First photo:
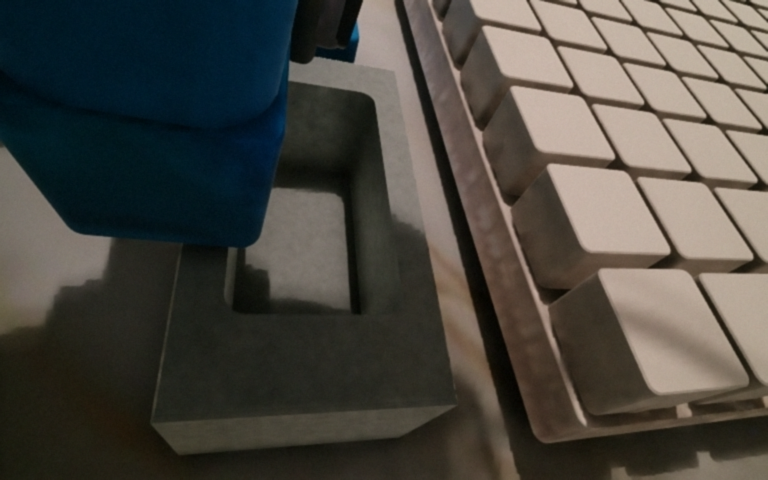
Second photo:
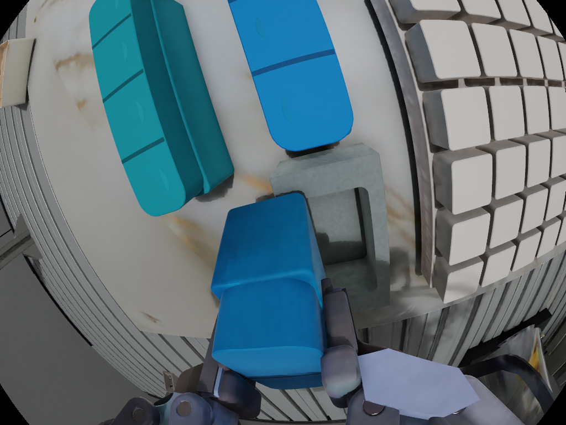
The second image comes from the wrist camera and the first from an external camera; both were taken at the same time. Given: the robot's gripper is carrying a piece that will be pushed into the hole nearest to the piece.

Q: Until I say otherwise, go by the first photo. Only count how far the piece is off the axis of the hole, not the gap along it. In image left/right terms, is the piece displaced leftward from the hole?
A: Yes

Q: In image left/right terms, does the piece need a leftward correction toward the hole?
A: No

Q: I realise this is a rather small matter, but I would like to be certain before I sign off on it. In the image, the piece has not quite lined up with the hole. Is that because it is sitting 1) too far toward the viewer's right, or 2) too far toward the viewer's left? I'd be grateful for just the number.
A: 2

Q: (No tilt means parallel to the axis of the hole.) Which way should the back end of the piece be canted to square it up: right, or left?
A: It should be canted left.

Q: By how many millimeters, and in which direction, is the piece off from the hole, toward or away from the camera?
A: 12 mm away from the camera

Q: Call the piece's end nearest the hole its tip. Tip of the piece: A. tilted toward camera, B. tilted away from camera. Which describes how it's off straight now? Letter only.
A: B

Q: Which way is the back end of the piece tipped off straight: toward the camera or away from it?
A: The back end is tipped toward the camera.

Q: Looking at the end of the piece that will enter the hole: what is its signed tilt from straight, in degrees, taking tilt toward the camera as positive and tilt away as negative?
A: -13.7°
